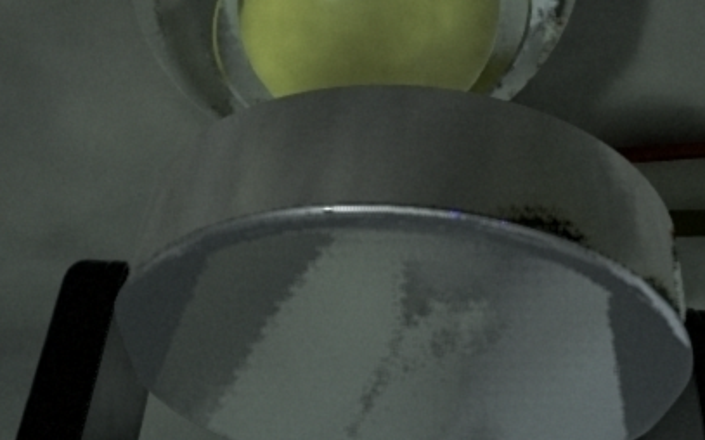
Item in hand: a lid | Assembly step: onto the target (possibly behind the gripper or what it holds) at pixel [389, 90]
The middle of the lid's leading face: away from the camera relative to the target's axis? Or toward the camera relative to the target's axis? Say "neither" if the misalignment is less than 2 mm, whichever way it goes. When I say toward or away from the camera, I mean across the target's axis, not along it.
Toward
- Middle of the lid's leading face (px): (407, 271)
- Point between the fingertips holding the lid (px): (403, 276)
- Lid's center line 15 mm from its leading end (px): (397, 384)
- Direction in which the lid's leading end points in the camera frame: [0.07, -0.80, 0.60]
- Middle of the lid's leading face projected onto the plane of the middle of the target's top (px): (366, 82)
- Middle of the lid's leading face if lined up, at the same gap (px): (433, 277)
